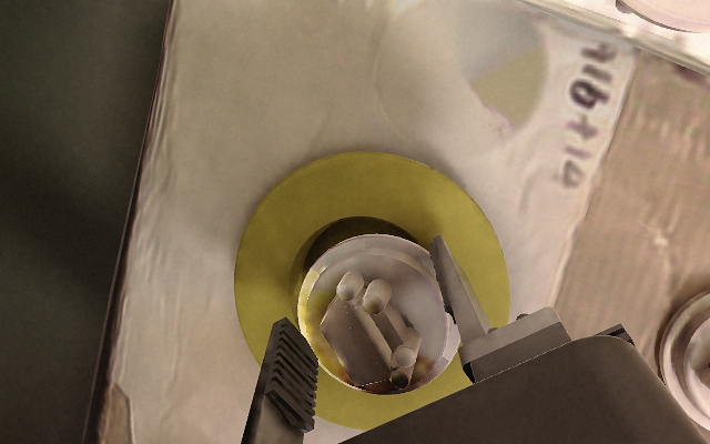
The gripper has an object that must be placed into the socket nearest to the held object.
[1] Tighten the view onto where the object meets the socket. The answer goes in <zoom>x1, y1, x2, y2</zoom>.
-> <zoom>220, 44, 620, 444</zoom>
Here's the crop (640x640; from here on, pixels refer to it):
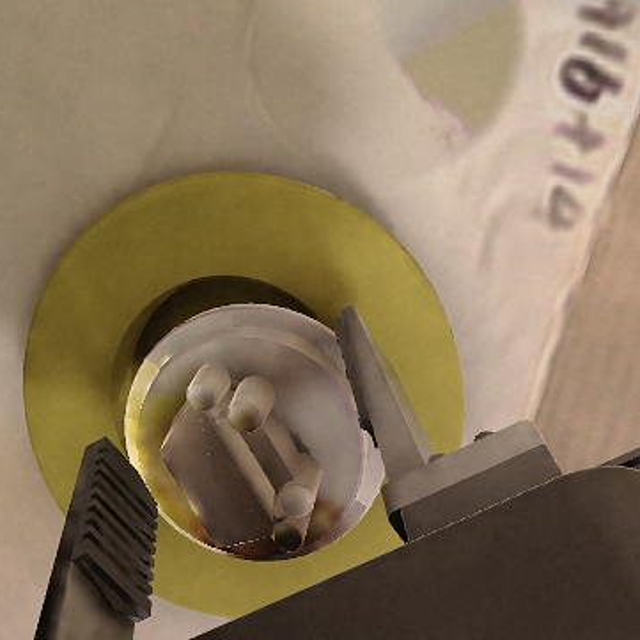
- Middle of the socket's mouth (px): (226, 400)
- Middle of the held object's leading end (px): (254, 431)
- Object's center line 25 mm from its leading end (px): (238, 471)
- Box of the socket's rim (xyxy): [109, 275, 353, 522]
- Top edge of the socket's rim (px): (227, 275)
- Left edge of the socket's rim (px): (109, 393)
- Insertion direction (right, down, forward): [0.25, -0.08, 0.96]
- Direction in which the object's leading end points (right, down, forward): [0.20, -0.18, 0.96]
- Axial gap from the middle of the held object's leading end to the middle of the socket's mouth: 19.6 mm
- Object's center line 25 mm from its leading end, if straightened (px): (232, 460)
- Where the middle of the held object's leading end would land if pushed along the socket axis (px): (269, 413)
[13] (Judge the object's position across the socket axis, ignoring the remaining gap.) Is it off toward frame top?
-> No
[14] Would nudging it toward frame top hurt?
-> No
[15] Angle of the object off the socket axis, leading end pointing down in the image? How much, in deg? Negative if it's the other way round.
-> -5
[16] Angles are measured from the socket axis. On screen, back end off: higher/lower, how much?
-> Lower, 5°
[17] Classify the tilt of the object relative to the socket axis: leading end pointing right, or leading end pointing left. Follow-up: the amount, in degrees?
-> Left, 3°
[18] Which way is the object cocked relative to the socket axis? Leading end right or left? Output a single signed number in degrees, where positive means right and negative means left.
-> -3
